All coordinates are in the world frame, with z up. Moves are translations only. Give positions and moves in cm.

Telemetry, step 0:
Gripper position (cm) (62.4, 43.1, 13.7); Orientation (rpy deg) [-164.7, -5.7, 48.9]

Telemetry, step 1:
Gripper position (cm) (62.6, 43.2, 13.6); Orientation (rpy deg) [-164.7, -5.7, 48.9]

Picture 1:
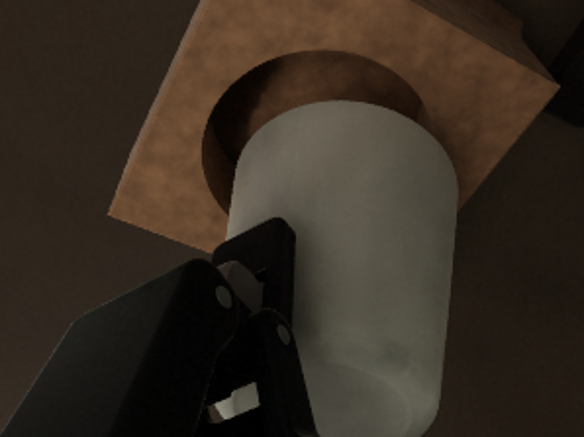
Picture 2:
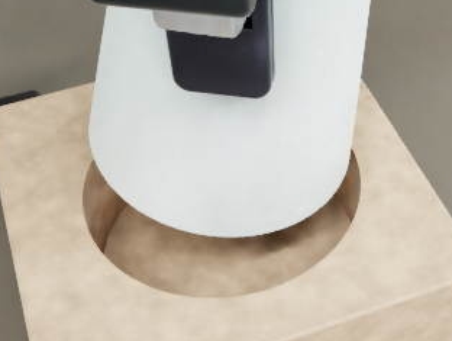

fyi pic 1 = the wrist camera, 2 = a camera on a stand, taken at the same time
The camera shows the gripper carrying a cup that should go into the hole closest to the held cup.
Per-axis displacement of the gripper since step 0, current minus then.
(0.2, 0.1, -0.1)

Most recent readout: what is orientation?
[-164.7, -5.7, 48.9]
